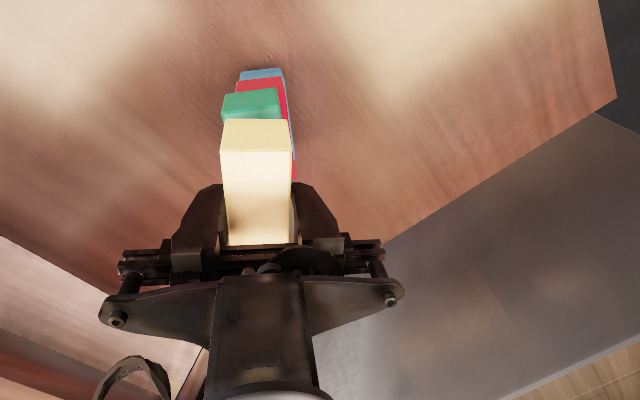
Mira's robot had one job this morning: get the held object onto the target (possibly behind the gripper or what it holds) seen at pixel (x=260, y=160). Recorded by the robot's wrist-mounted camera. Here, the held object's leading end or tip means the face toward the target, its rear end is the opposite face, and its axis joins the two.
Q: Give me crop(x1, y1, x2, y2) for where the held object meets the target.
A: crop(150, 60, 390, 300)
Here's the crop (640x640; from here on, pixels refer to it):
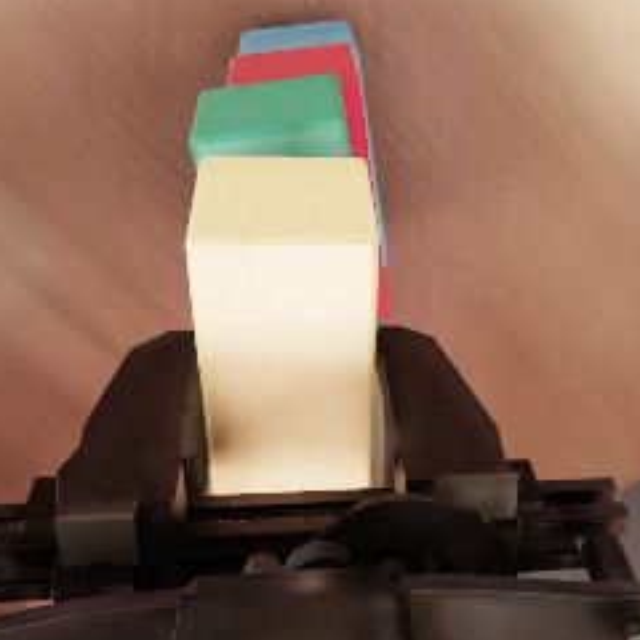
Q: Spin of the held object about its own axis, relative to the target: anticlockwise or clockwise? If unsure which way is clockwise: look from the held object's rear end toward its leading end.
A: clockwise
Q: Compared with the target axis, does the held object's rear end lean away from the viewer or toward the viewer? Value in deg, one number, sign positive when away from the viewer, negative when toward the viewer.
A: 3.7
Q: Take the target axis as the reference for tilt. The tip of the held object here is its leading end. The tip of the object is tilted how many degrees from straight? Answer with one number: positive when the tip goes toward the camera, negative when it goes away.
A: +3.7°
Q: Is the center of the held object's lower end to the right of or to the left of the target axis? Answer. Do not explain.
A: left
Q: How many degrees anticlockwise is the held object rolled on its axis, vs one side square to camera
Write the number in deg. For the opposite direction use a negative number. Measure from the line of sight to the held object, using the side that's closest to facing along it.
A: -0.3
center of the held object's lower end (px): (288, 303)
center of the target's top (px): (295, 267)
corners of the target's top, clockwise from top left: (185, 138), (346, 116), (387, 374), (252, 396)
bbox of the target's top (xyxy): [185, 116, 387, 396]
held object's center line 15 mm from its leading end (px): (289, 349)
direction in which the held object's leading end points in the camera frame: [-0.15, -0.61, 0.78]
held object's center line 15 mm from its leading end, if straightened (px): (288, 345)
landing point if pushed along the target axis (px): (287, 265)
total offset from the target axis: 1.8 mm
